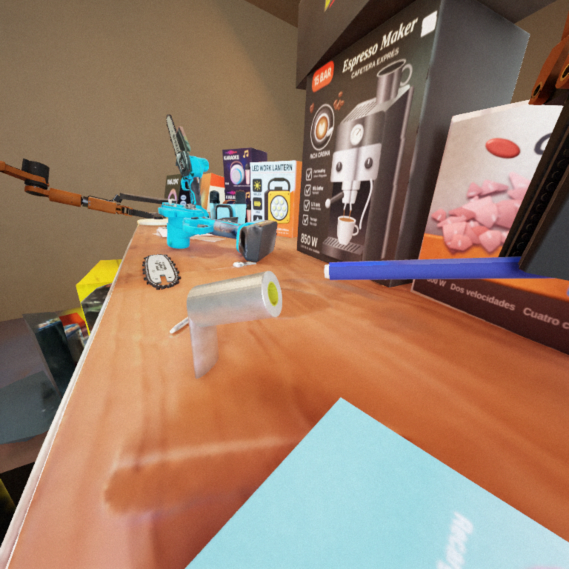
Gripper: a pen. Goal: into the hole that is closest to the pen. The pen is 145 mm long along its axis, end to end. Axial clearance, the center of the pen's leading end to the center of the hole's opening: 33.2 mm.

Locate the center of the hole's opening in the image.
(273, 293)

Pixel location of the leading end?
(325, 271)

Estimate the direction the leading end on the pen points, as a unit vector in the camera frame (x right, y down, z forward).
[-0.95, 0.00, 0.31]

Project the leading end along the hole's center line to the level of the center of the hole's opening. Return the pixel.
(269, 281)

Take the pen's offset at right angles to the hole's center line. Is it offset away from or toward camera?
Toward

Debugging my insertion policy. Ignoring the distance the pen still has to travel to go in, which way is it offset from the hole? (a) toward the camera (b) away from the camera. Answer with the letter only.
a

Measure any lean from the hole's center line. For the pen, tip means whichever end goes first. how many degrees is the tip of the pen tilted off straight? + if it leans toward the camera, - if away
+2°

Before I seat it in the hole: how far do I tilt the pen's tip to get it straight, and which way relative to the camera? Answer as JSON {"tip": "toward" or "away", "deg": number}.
{"tip": "away", "deg": 2}

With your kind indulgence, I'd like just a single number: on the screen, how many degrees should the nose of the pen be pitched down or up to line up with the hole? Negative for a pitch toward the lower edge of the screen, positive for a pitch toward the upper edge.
-10°

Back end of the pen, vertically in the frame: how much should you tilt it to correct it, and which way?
10°, up

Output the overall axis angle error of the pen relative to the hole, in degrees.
10°
